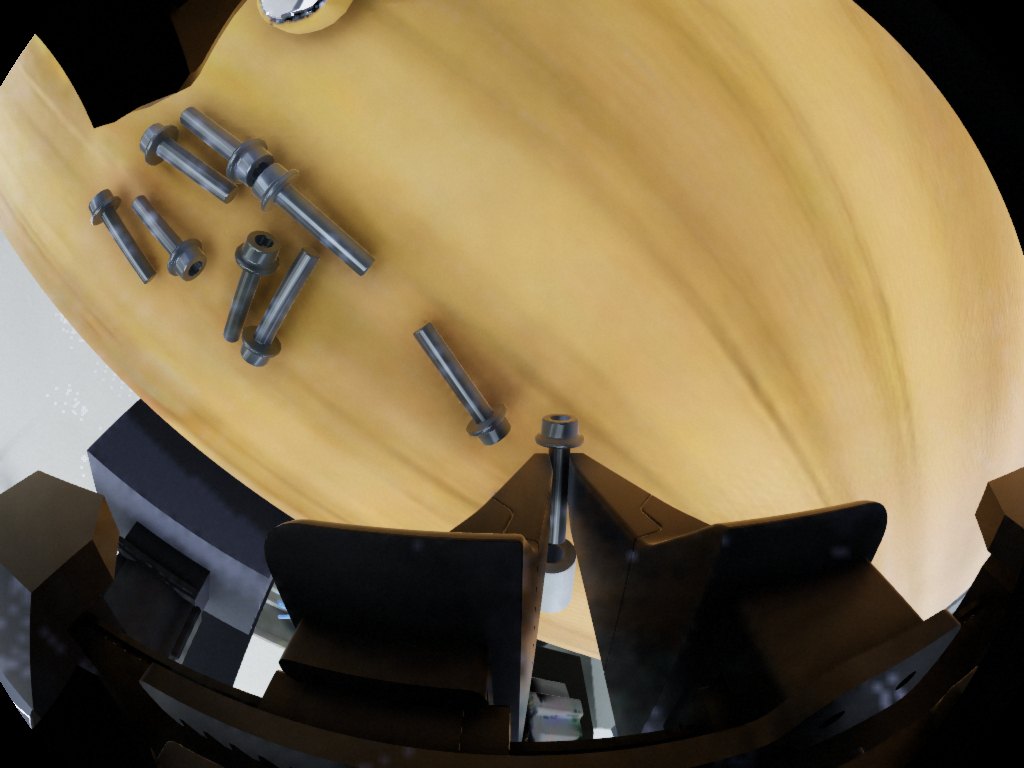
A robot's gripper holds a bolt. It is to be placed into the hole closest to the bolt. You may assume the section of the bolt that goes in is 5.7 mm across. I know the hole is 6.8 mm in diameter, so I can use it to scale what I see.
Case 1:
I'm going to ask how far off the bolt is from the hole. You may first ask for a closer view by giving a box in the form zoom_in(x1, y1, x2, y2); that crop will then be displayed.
zoom_in(480, 450, 620, 590)
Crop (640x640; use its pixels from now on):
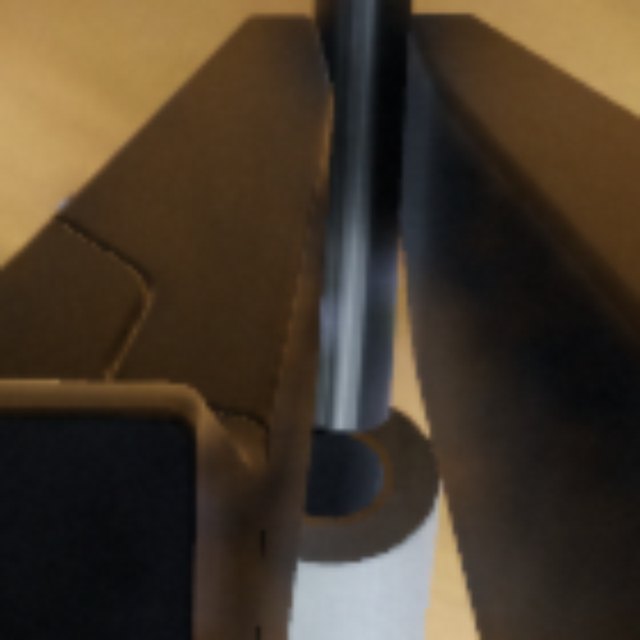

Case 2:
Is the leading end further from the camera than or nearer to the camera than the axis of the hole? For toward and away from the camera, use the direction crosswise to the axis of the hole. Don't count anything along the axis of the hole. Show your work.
Leading end at [344, 412], hole at [330, 474]
Gap along the axis ≈ 4.8 mm
Pushed straight in, it lands at [342, 457]
Its miss has a component of 18.2 px further from the camera
Scale that way ≈ 12.3 px/mm
Offset = 18.2 / 12.3 = 1.5 mm
Answer: further

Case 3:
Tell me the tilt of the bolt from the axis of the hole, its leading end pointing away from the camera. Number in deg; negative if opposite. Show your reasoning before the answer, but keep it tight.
If it were straight, the bolt would be seen about 38° from end-on
It's seen about 58° from end-on
Its rear end leans 58 - 38 = 20° further from the camera, so its leading end points nearer to the camera
Answer: -20

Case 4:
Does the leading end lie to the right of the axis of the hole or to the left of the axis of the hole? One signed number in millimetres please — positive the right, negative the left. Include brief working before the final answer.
Leading end at [344, 412], hole at [330, 474]
Gap along the axis ≈ 4.8 mm
Pushed straight in, it lands at [342, 457]
Its miss has a component of 11.8 px to the right
Scale that way ≈ 15.58 px/mm
Offset = 11.8 / 15.58 = 0.8 mm
Answer: 0.8
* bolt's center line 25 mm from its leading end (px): [361, 43]
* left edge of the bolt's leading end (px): [298, 410]
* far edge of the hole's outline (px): [332, 432]
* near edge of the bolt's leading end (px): [344, 436]
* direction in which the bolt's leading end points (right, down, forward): [0.00, 0.99, 0.17]
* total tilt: 21 degrees
